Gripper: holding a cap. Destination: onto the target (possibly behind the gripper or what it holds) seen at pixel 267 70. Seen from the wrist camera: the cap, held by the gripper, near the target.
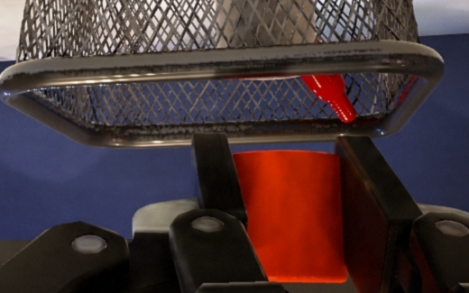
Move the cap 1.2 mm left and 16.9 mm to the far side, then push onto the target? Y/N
Yes. It's already straight, so go ahead.
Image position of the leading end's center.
[276, 159]
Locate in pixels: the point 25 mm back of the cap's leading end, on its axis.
[280, 280]
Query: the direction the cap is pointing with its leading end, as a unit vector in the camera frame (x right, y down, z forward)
[0.01, -0.97, 0.24]
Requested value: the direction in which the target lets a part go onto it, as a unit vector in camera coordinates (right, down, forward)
[-0.01, -0.98, 0.21]
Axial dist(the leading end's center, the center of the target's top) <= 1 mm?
No
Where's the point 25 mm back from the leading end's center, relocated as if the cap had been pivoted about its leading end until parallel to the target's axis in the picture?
[282, 280]
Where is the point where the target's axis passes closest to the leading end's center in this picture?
[271, 168]
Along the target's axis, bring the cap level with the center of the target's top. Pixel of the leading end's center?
[271, 53]
